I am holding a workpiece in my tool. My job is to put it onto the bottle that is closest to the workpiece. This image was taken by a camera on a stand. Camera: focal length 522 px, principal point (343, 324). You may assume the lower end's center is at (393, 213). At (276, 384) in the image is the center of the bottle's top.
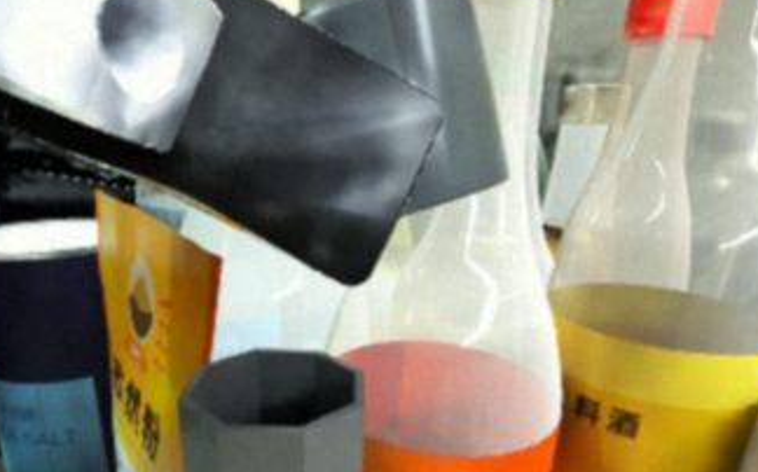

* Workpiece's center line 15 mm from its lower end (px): (366, 107)
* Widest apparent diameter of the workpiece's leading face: 237 px
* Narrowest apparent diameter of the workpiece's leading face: 11 px
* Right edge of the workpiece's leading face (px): (507, 180)
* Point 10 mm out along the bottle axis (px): (274, 322)
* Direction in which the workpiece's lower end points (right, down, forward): [0.27, 0.94, 0.22]
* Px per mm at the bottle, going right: 6.7
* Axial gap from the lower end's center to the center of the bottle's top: 24.9 mm
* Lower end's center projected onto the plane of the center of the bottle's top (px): (385, 368)
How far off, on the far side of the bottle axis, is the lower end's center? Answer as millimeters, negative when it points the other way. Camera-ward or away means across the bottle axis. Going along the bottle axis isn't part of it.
6.2
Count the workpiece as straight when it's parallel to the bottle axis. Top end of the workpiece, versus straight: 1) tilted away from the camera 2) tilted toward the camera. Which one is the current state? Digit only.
1
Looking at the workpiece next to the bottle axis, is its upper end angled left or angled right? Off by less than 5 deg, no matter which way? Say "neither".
Left
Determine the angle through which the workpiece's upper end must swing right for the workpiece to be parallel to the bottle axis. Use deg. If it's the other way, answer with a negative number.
17
